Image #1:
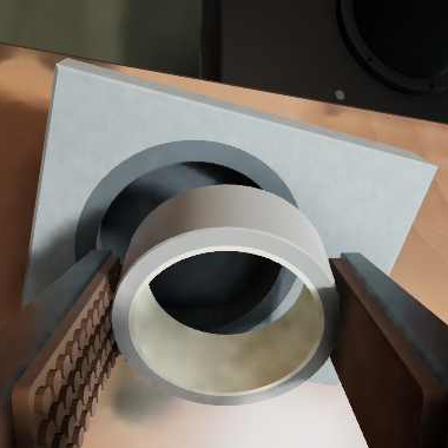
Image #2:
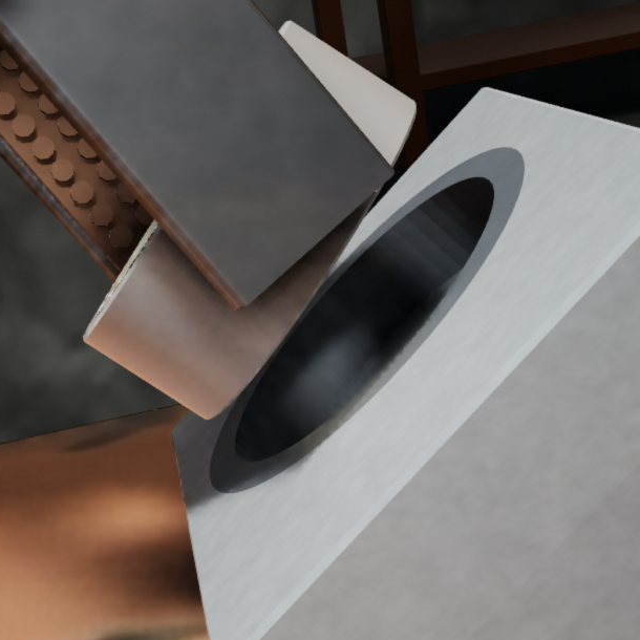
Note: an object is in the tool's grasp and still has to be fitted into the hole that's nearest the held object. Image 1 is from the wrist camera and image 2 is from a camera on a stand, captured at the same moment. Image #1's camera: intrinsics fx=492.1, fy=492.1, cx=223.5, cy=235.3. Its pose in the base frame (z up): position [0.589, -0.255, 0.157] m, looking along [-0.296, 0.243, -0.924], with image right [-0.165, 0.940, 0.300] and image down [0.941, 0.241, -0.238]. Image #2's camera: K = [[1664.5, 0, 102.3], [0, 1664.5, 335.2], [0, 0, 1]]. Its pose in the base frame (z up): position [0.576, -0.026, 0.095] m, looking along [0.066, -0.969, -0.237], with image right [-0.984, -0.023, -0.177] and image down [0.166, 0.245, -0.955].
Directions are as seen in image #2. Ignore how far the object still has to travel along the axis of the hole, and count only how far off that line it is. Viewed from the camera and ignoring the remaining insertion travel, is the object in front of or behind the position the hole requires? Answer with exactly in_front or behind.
in_front
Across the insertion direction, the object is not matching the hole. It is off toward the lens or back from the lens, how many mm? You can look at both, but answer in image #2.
Toward the lens, 6.8 mm.
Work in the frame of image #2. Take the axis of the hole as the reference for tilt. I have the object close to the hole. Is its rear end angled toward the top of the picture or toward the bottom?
Bottom
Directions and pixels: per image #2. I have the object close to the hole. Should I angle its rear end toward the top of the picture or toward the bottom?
Top
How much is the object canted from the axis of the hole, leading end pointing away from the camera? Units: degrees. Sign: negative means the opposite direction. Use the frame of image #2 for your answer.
-6
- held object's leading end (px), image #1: (226, 274)
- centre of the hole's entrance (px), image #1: (192, 253)
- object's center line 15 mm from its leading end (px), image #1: (226, 317)
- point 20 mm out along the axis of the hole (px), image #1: (199, 294)
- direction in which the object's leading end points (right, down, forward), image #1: [0.00, -0.51, 0.86]
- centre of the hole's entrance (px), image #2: (359, 317)
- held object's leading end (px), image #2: (309, 262)
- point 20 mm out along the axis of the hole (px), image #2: (241, 215)
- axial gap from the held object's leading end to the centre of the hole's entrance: 11.0 mm
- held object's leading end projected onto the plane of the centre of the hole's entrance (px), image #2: (375, 320)
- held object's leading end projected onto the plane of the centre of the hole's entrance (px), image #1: (220, 253)
